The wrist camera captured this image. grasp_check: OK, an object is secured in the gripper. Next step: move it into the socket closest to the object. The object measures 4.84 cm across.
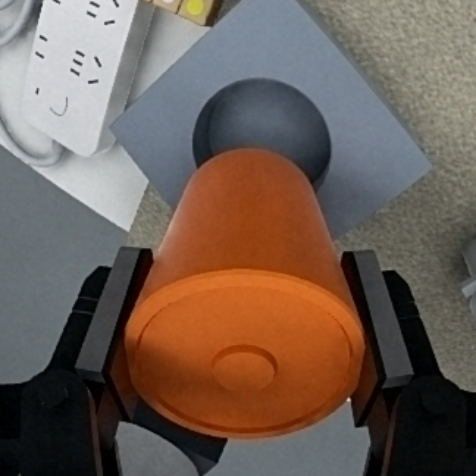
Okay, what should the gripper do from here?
Swing the object's back end 13° left, pivoting on its leading end. Shift the object 1.3 mm right and 21.0 mm up in the image. Then push it straight in.

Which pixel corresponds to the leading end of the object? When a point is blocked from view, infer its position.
(249, 211)

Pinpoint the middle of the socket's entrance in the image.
(259, 149)

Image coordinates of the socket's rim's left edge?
(192, 144)

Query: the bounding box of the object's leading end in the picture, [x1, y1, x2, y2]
[182, 147, 316, 268]

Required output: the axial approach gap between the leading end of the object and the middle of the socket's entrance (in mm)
9.9 mm

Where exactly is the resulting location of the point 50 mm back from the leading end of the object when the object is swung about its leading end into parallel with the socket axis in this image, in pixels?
(201, 281)

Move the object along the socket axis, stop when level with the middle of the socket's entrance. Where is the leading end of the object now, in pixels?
(255, 202)
